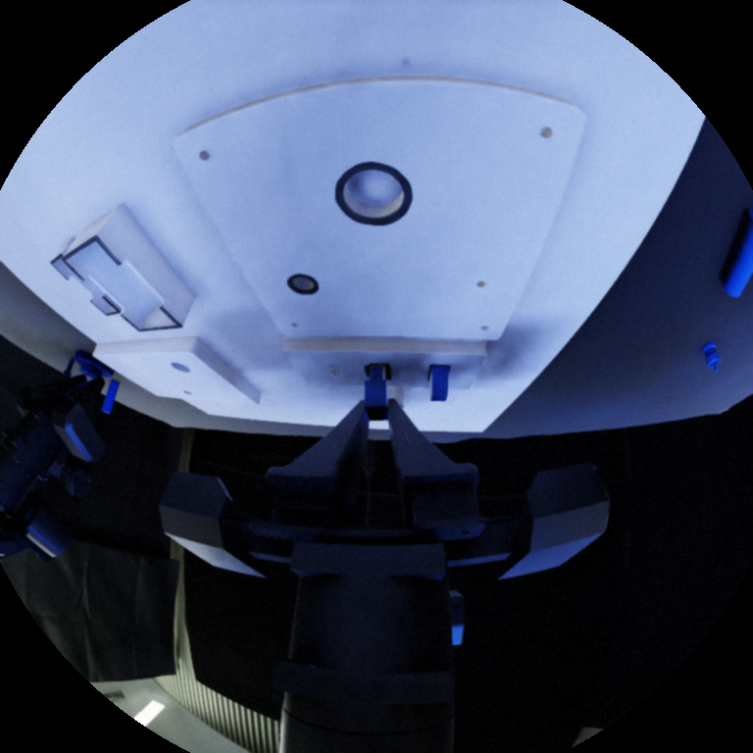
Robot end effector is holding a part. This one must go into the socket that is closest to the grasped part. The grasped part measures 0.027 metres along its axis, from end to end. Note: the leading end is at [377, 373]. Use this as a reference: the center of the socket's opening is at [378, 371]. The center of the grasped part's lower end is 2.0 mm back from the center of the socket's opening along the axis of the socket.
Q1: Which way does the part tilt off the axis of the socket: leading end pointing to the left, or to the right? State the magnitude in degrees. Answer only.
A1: left, 4°
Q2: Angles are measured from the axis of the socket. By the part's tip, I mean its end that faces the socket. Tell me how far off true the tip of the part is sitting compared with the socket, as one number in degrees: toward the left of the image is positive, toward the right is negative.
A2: 4°
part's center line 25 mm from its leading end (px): [377, 411]
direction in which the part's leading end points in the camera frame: [0.00, -0.86, 0.51]
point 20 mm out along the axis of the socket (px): [376, 402]
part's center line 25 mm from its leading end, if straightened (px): [374, 412]
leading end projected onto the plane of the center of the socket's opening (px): [377, 370]
